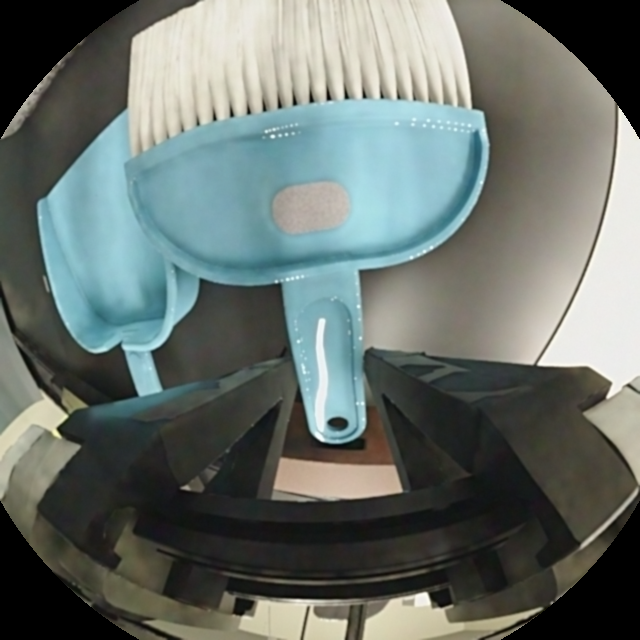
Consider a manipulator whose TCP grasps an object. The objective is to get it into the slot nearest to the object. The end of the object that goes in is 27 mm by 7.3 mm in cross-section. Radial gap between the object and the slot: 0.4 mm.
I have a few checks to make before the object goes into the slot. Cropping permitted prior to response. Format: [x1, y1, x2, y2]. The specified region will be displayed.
[200, 200, 480, 480]
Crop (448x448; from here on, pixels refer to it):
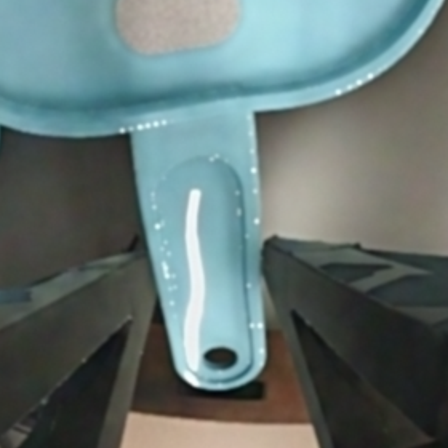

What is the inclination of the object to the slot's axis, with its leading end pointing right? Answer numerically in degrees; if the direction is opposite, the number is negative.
1

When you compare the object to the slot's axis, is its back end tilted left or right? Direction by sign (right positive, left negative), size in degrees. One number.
-1

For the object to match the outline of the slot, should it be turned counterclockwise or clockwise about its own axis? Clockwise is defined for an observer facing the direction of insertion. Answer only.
clockwise

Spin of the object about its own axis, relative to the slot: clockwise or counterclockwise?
counterclockwise

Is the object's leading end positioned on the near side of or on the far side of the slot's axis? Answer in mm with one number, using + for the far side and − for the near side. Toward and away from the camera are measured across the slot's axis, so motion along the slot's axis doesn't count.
-2

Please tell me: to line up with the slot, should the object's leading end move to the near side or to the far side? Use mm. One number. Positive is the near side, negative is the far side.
-2

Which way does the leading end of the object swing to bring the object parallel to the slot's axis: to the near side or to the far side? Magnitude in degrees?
far side, 4 deg

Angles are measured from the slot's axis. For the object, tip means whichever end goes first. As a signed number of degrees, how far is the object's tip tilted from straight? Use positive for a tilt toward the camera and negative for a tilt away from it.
+4°
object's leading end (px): [221, 382]
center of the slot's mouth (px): [222, 389]
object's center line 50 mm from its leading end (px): [209, 256]
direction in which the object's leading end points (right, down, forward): [0.10, 0.90, 0.43]
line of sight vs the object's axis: 37 deg
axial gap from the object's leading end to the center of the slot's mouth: 7 mm
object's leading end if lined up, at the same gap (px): [221, 377]
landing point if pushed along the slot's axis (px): [222, 393]
